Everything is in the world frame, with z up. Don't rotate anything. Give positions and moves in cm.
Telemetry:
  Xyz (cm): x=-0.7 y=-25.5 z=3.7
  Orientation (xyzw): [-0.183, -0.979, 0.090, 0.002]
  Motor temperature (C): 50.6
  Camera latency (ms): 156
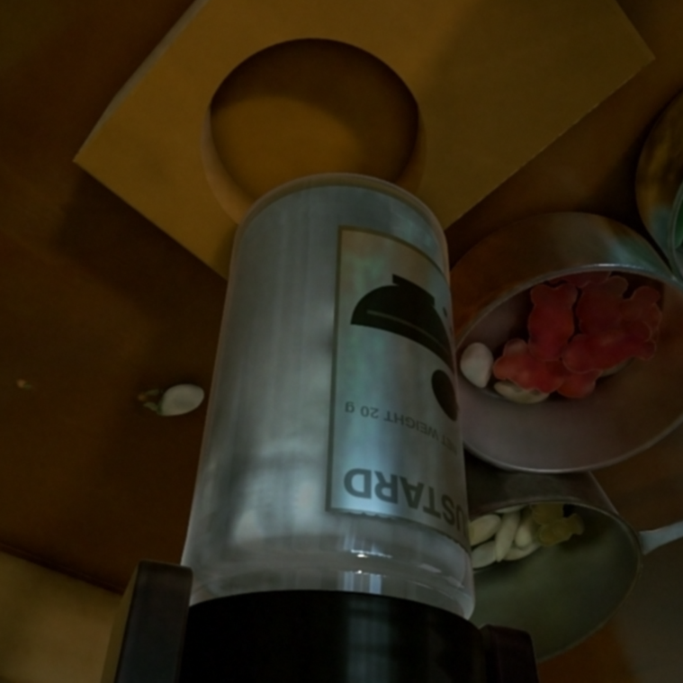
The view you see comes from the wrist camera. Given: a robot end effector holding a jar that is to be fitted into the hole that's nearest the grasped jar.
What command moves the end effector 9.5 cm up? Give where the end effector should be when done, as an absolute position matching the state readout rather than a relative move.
x=-0.7 y=-25.5 z=13.2
